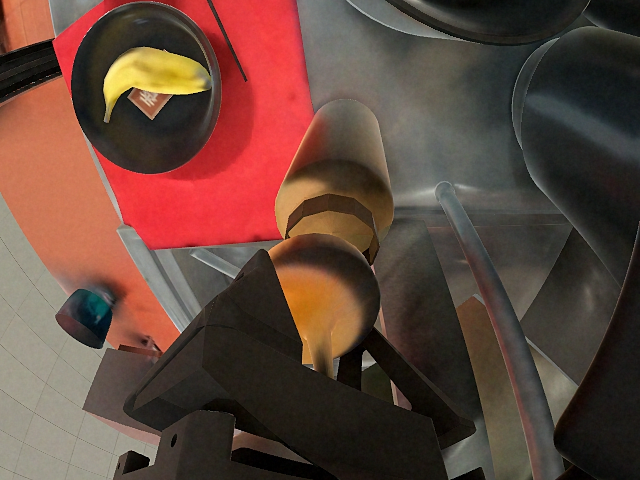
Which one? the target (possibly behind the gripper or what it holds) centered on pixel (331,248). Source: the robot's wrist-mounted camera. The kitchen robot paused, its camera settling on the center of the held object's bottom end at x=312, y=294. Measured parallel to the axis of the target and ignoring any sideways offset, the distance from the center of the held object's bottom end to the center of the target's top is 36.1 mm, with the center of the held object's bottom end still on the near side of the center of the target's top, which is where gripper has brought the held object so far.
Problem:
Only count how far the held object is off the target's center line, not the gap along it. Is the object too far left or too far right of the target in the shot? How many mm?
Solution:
Left, 8.9 mm

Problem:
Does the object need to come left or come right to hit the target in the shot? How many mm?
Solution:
Right, 8.9 mm

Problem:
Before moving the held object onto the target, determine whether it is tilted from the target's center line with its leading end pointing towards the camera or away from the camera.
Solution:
Away

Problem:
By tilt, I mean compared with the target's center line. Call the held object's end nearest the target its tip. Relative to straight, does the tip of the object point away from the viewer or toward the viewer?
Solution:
away

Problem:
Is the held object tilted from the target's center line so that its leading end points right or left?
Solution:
Left

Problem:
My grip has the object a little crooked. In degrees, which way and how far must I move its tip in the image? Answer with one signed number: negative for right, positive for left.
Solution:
-11°

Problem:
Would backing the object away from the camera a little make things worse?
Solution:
No

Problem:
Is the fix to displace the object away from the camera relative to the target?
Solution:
Yes

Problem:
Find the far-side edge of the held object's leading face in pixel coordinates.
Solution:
x=314, y=342

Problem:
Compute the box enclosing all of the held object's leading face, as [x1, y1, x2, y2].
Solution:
[248, 233, 372, 342]

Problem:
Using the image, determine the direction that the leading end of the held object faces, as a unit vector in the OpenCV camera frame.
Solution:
[-0.17, -0.36, 0.92]

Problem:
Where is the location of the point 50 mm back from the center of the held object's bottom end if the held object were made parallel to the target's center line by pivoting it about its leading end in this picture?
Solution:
x=305, y=393

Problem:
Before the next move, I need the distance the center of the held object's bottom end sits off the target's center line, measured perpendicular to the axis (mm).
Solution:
9.4 mm
